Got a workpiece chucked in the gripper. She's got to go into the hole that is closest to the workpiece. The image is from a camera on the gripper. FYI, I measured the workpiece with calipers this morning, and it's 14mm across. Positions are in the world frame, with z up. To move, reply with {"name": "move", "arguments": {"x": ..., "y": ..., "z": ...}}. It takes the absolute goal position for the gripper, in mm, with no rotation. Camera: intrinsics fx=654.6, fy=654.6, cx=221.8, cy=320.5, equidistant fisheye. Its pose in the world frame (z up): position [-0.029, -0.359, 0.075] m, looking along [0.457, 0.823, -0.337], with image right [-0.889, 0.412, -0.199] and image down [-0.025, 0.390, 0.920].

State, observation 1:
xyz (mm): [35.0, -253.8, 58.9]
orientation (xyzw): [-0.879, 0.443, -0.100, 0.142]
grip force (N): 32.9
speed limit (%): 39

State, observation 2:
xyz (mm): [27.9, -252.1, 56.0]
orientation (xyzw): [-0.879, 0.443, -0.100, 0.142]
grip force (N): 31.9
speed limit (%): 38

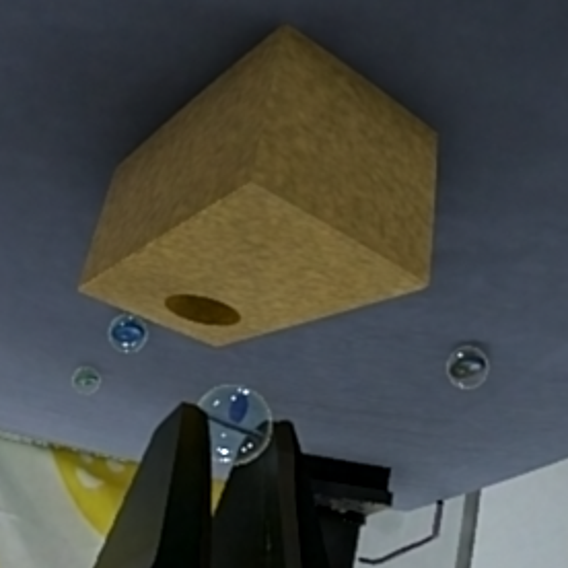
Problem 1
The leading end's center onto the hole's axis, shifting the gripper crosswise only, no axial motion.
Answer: {"name": "move", "arguments": {"x": 42.1, "y": -248.9, "z": 56.0}}

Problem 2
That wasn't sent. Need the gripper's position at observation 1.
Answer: [35.0, -253.8, 58.9]
